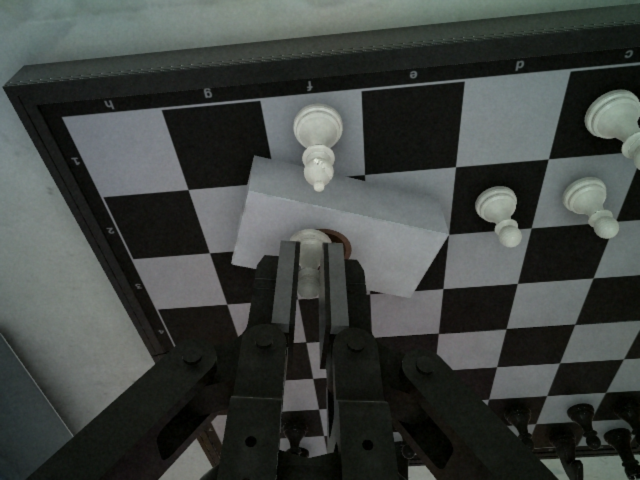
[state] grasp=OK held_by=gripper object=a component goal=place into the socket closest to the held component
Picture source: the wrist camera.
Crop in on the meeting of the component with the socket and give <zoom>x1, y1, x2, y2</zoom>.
<zoom>270, 180, 410, 320</zoom>
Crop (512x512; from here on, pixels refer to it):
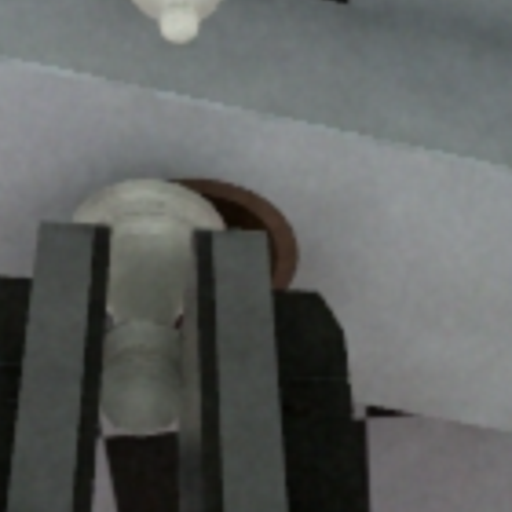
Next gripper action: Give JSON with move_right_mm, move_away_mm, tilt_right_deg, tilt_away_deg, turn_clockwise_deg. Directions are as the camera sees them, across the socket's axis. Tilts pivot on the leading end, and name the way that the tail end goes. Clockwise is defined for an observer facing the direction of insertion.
{"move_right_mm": 4.6, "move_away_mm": 5.7, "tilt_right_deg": 1, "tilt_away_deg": 1, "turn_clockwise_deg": 0}
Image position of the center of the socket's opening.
[191, 258]
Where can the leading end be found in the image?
[147, 235]
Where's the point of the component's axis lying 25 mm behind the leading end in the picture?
[141, 418]
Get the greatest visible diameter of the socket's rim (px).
172 px
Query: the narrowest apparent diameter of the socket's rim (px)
124 px
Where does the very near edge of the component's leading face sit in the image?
[146, 175]
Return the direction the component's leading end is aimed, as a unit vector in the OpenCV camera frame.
[0.01, -0.67, 0.75]
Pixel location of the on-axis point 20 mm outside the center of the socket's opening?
[194, 400]
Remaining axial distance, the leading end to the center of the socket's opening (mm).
2.5 mm
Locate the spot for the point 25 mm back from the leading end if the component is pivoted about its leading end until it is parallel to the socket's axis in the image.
[146, 419]
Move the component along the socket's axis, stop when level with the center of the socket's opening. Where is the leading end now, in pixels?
[147, 219]
